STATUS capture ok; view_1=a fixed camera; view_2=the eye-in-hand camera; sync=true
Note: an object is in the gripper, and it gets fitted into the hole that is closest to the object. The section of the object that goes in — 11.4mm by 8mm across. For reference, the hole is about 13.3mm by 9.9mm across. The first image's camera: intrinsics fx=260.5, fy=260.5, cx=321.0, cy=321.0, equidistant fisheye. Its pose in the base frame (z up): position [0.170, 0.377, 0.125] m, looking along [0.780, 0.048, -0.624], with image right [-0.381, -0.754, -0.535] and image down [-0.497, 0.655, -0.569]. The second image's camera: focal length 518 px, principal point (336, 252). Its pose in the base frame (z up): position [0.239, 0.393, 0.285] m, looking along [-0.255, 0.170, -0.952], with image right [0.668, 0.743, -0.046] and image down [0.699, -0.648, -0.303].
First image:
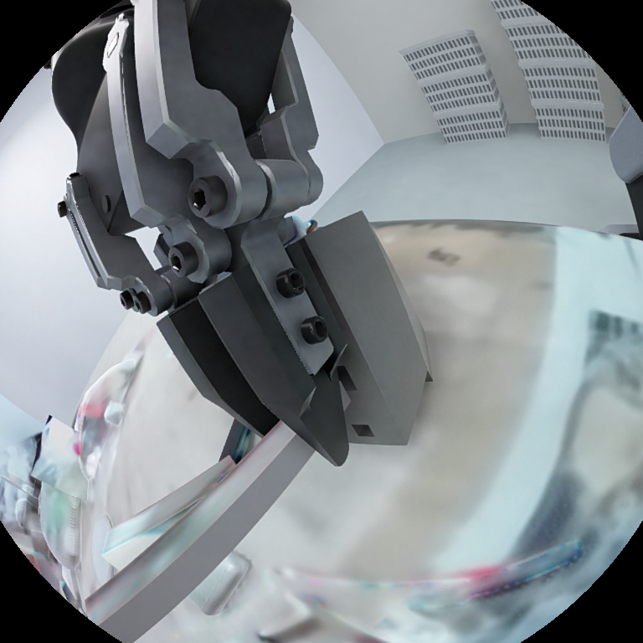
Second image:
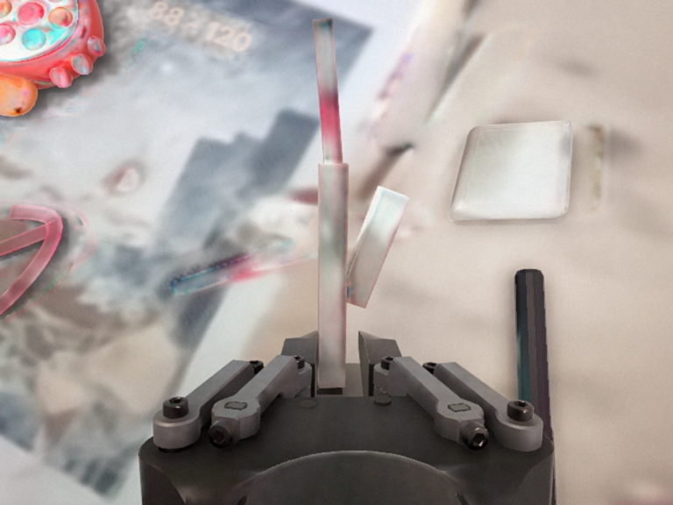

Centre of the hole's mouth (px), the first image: (333, 379)
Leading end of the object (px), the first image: (332, 392)
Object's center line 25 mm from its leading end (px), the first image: (288, 447)
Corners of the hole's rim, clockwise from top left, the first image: (310, 369), (344, 365), (357, 390), (323, 391)
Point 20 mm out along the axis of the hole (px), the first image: (301, 427)
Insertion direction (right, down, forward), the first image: [0.45, -0.50, 0.74]
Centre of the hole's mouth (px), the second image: (326, 390)
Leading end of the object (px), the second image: (331, 383)
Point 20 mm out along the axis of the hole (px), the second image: (327, 343)
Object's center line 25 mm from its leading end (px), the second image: (330, 328)
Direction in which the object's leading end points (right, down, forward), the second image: [0.01, 0.97, 0.25]
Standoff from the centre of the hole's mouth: 1.3 mm
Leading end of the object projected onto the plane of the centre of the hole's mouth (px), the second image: (331, 386)
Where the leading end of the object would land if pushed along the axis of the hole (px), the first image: (333, 390)
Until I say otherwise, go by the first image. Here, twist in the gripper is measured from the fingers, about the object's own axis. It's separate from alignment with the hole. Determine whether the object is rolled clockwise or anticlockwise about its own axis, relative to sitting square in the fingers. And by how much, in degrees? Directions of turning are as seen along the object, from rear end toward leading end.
5° anticlockwise
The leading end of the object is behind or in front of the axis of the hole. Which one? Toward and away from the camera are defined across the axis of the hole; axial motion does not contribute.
Behind
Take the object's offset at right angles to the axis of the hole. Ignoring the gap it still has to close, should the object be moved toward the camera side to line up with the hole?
Yes
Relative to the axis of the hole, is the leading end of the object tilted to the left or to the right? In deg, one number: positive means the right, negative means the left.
+5
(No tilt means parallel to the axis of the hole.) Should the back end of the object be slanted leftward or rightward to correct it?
It should be slanted rightward.
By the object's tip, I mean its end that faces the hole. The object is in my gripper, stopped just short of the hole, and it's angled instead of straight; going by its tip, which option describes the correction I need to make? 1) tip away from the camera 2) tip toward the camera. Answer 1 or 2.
2
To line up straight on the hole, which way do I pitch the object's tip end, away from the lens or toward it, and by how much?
Toward the lens, 6°
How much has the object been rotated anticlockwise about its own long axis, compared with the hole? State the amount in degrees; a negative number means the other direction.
+4
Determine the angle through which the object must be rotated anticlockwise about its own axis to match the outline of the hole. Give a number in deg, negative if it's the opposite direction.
-4
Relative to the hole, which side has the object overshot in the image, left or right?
Right
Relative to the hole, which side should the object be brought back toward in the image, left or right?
Left
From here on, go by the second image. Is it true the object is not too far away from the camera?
No
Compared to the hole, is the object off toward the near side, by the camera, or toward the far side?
Toward the far side, 4.4 mm.
